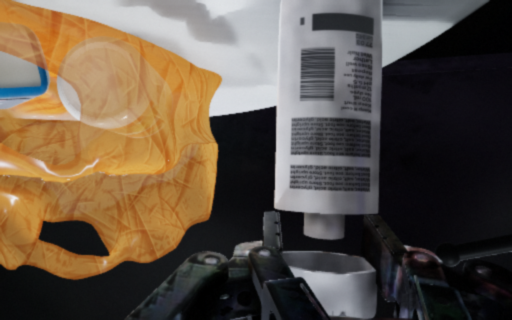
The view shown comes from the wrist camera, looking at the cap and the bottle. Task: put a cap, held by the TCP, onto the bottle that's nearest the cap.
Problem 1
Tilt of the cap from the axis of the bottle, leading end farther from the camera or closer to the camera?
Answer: Closer
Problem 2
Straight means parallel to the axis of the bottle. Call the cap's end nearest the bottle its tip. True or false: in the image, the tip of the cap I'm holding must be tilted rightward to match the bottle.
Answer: False
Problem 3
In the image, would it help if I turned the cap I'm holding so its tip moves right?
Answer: No
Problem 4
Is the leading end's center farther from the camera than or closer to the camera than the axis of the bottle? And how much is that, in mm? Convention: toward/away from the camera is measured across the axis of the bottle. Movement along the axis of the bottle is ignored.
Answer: Hard to tell from this view: probably between 6.0 mm closer and 5.0 mm farther. A closer look or another angle would help.
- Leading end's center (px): (323, 260)
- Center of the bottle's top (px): (323, 235)
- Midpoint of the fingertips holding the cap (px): (319, 230)
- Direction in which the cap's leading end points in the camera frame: [0.05, -1.00, -0.03]
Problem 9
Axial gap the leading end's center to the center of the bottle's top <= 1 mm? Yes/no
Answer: No
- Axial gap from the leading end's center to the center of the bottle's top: 11.2 mm
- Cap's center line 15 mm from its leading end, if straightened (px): (323, 294)
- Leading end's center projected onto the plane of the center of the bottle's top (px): (324, 235)
